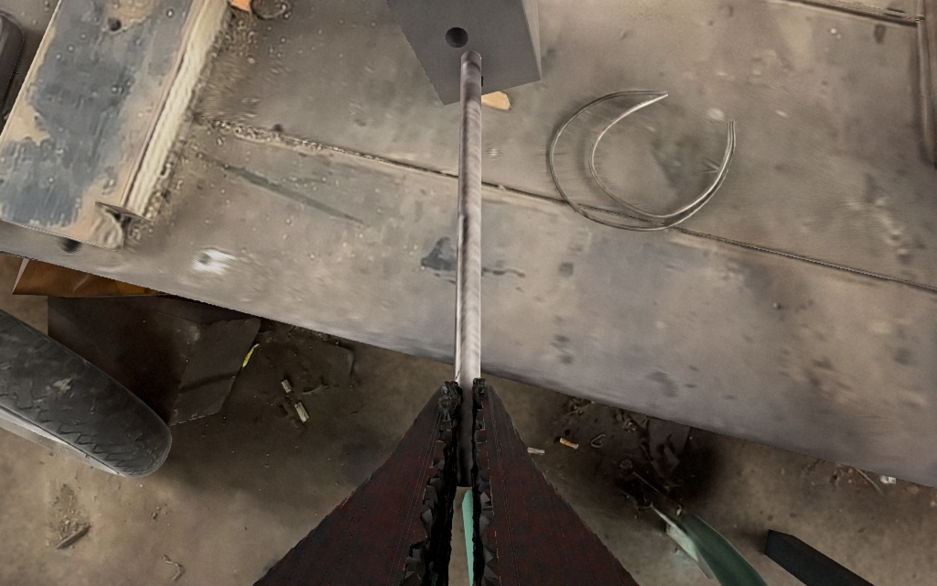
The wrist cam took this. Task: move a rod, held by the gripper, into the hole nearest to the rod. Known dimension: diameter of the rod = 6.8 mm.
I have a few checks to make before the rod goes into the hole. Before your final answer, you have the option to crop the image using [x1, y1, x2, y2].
[380, 0, 570, 190]
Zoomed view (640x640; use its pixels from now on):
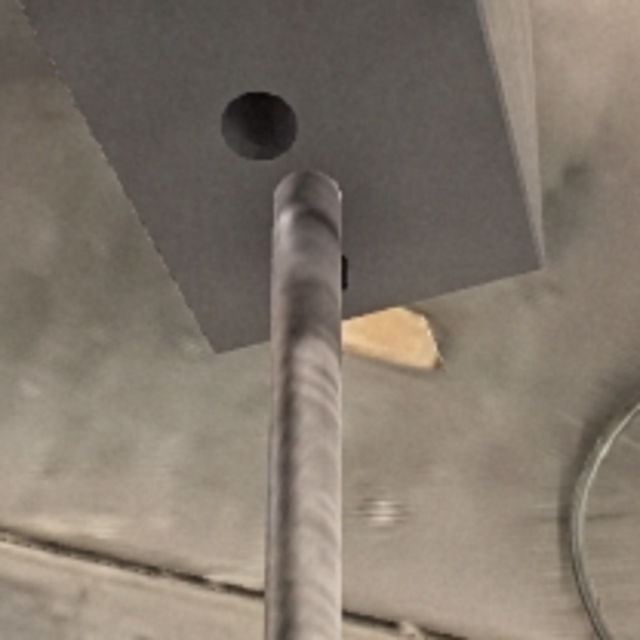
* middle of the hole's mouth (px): (259, 127)
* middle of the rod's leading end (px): (307, 199)
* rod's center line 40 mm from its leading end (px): (303, 532)
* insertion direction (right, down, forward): [0.01, -0.95, 0.31]
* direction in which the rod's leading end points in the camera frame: [0.01, -0.94, 0.34]
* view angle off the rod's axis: 41°
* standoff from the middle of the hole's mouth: 15 mm
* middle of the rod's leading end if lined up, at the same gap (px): (256, 238)
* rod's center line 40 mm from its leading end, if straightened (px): (303, 540)
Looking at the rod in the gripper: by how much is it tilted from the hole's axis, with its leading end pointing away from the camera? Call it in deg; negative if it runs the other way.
1
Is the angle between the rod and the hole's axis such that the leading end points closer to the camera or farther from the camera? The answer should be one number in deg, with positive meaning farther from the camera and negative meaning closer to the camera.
1
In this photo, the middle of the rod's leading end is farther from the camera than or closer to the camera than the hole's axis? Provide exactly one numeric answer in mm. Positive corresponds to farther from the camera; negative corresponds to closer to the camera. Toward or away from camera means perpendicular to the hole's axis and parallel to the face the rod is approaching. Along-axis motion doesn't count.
-5
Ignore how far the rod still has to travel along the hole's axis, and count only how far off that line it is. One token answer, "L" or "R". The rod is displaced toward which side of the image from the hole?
R
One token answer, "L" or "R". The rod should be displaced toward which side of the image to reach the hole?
L
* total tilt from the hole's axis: 1°
